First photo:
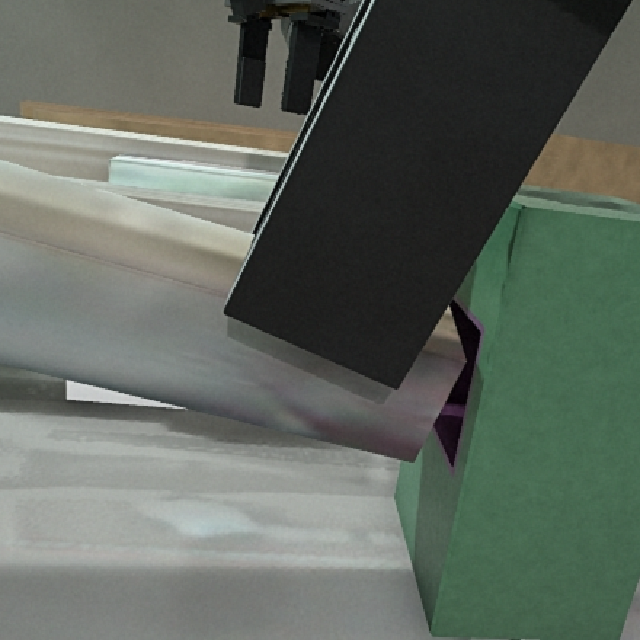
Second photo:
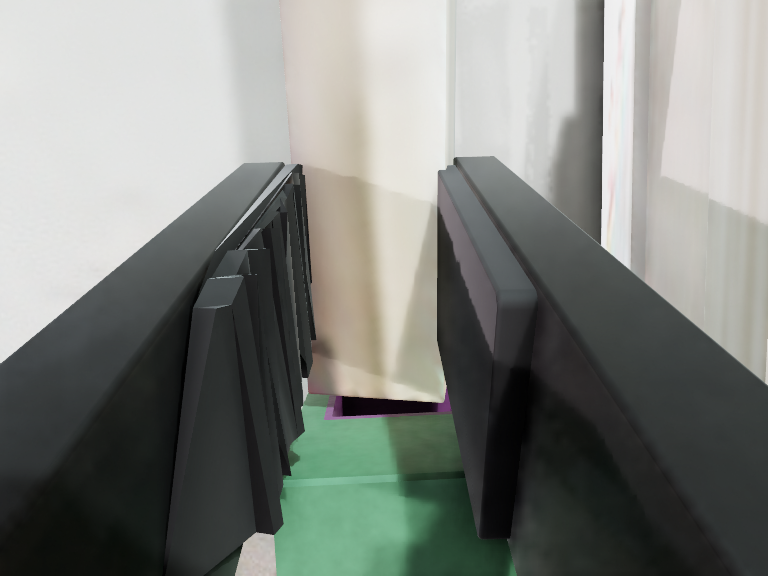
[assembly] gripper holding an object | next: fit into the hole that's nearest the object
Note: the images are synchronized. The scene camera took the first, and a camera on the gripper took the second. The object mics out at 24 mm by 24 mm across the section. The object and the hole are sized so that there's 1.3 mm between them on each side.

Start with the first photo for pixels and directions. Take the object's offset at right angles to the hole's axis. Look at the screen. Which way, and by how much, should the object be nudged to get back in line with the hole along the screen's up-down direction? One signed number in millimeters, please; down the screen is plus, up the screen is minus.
-0.7 mm
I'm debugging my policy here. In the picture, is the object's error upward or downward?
Downward
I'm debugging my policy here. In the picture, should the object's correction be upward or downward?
Upward
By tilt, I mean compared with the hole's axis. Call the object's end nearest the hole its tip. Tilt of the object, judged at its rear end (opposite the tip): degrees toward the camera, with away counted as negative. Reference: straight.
4°
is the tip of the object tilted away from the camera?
yes
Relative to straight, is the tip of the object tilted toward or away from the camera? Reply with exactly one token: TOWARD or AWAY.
AWAY
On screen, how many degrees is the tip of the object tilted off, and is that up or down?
9°, down
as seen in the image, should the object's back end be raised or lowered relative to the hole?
it should be lowered.
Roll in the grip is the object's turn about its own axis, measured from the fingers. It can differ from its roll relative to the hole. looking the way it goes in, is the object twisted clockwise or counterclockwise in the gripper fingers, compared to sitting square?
clockwise
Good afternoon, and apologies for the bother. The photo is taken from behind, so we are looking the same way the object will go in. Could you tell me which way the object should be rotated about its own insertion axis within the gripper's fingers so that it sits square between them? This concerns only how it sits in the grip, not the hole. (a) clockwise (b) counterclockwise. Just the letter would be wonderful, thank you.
b
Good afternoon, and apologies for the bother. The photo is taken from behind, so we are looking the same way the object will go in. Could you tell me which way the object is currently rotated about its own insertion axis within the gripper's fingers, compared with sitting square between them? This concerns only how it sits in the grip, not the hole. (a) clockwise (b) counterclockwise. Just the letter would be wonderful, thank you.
a
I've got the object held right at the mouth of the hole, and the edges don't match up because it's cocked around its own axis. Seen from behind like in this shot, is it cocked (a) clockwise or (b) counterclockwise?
a
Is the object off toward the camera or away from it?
toward
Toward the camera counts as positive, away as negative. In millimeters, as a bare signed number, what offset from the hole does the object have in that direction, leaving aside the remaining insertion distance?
3.4
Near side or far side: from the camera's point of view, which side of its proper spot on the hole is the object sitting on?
Near side
